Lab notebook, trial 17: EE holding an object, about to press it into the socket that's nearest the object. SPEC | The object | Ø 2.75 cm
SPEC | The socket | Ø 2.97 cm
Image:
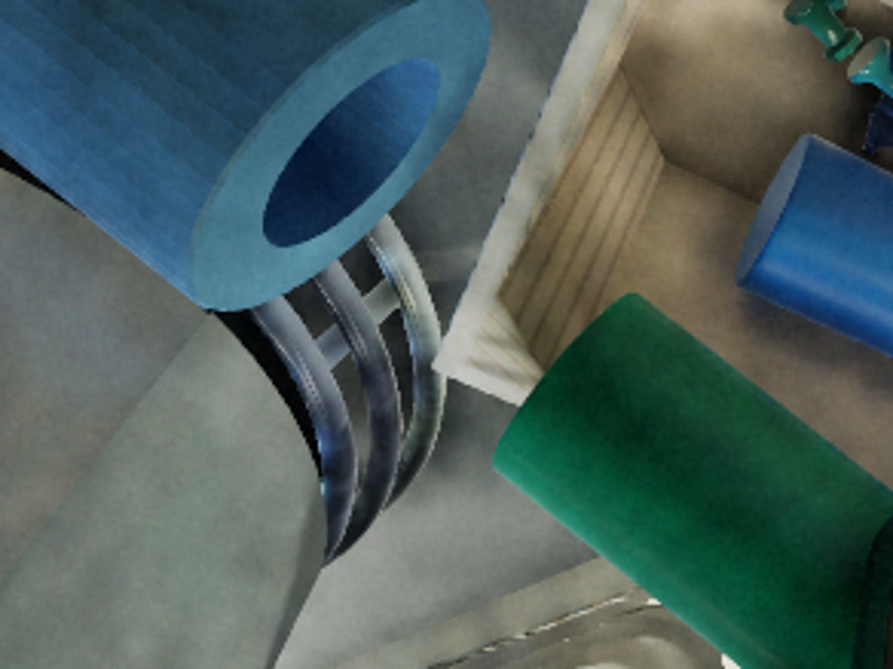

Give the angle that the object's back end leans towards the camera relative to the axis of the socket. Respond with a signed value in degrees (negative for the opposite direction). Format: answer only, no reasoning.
1
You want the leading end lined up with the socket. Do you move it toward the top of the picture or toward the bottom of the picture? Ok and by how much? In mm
up, 5.9 mm
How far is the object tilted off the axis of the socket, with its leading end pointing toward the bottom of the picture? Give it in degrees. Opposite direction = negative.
0
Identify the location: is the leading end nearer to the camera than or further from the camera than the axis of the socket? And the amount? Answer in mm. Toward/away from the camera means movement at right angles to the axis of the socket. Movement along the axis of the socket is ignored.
further, 3.6 mm
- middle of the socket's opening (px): (356, 153)
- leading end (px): (564, 376)
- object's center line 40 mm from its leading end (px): (816, 575)
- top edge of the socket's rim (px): (435, 65)
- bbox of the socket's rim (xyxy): [263, 58, 439, 247]
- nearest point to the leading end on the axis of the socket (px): (591, 335)
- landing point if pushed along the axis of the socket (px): (332, 195)
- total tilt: 1 degree
